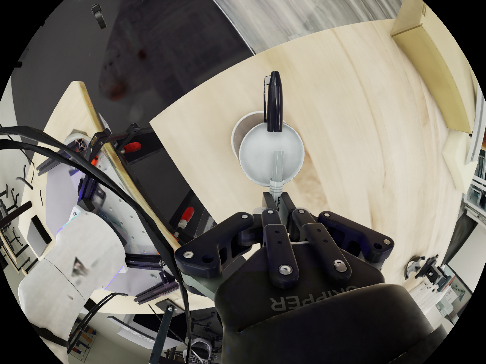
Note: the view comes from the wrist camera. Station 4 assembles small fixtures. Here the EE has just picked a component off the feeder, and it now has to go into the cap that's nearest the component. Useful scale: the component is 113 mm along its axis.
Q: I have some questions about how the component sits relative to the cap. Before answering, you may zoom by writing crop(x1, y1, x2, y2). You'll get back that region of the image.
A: crop(220, 90, 320, 190)
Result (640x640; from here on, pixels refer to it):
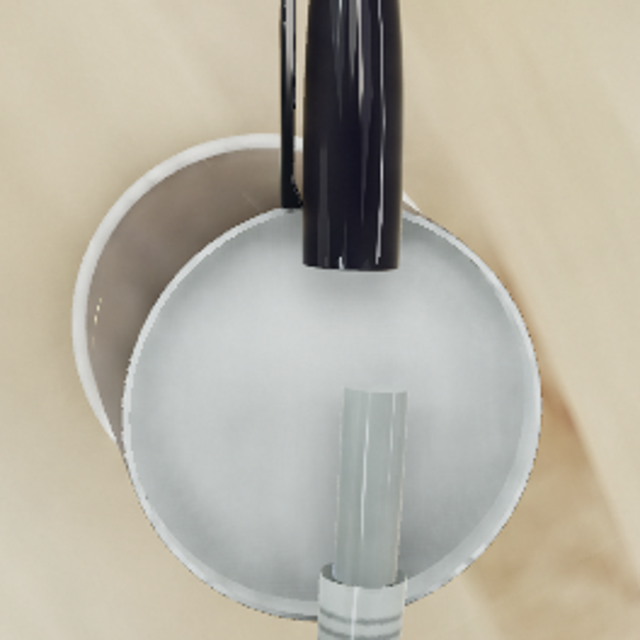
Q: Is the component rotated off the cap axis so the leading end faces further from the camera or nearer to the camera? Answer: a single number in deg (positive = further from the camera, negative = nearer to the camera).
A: 2.0
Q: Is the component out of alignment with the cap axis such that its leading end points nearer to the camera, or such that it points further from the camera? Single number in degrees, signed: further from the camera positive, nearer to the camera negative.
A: 2.0
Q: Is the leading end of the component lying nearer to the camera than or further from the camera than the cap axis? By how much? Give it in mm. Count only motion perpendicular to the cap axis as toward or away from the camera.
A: Hard to tell from this view: probably between 0.0 mm and 17.0 mm further. A closer look or another angle would help.
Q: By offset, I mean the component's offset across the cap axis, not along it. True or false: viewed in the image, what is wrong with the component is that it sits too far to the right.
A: True
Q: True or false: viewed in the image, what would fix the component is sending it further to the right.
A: False
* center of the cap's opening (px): (350, 267)
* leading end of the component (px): (375, 387)
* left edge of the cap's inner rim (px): (310, 265)
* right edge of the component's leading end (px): (408, 389)
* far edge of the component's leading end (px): (375, 382)
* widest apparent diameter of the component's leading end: 66 px
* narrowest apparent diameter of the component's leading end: 10 px
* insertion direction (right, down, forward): [0.00, -0.93, -0.36]
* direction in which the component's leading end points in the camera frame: [0.01, -0.94, -0.33]
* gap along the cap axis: 16.3 mm
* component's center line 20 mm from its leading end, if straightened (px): (367, 528)
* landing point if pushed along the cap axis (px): (380, 267)
